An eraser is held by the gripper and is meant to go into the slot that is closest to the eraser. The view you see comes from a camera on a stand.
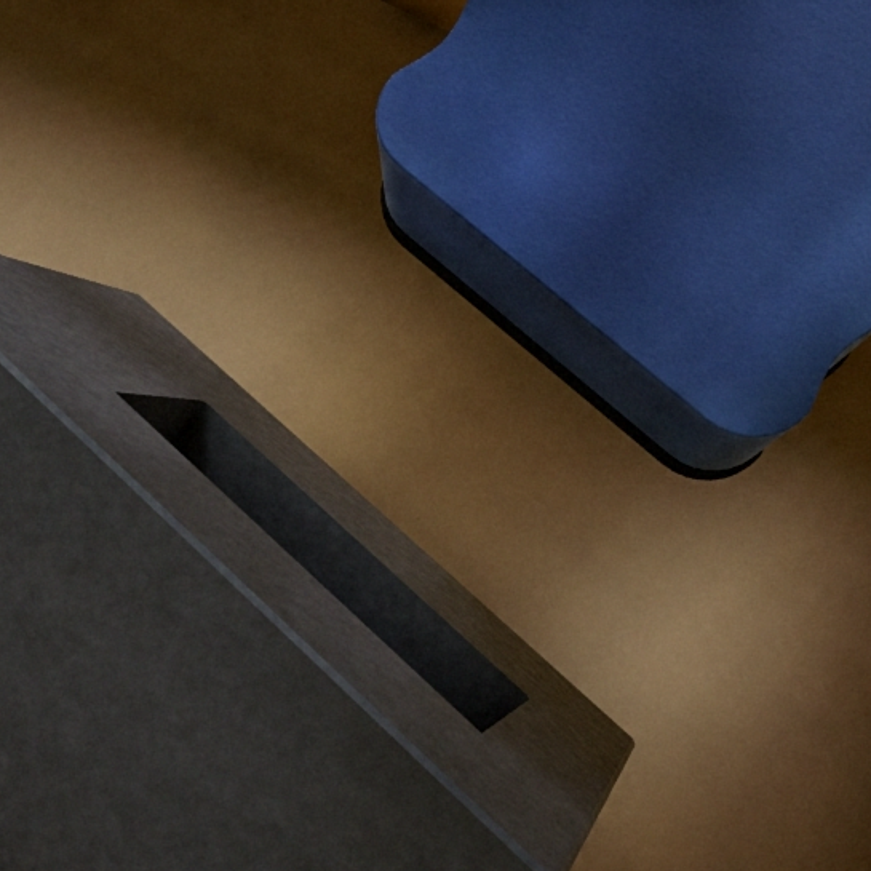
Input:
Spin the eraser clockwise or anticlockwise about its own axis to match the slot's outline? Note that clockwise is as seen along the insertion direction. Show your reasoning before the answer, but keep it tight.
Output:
Across its leading end, its midline runs from (369, 187) to (712, 473)
Matched to the slot, that would run from (370, 195) to (716, 469)
So it's rolled about 5° anticlockwise
Final answer: clockwise
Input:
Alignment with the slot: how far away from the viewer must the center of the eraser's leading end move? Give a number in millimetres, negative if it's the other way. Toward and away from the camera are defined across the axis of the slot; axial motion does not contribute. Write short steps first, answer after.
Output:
Leading end at (536, 326), slot at (327, 548)
Gap along the axis ≈ 33.3 mm
Pushed straight in, it lands at (339, 570)
Its miss has a component of 10.1 px toward the viewer
Scale that way ≈ 2.56 px/mm
Offset = 10.1 / 2.56 = 3.9 mm
Final answer: 3.9
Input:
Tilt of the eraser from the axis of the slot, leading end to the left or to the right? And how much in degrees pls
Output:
3° left
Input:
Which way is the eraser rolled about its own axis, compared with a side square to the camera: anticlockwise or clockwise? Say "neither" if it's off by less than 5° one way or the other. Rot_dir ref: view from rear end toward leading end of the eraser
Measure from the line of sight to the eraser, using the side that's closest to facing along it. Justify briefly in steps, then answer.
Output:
Across its leading end, its midline runs from (369, 187) to (712, 473)
Square to the camera, that would run from (368, 175) to (704, 477)
So it's rolled about 8° clockwise
Final answer: clockwise
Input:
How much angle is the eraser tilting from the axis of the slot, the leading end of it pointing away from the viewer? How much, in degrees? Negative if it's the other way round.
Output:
-17
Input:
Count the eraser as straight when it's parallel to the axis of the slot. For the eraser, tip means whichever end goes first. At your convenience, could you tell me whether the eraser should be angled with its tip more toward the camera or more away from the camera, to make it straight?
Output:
Away
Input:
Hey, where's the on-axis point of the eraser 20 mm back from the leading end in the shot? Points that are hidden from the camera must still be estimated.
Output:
(661, 188)
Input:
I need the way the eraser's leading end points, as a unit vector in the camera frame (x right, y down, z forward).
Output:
[-0.66, 0.74, -0.12]
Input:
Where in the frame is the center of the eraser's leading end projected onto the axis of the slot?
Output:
(518, 311)
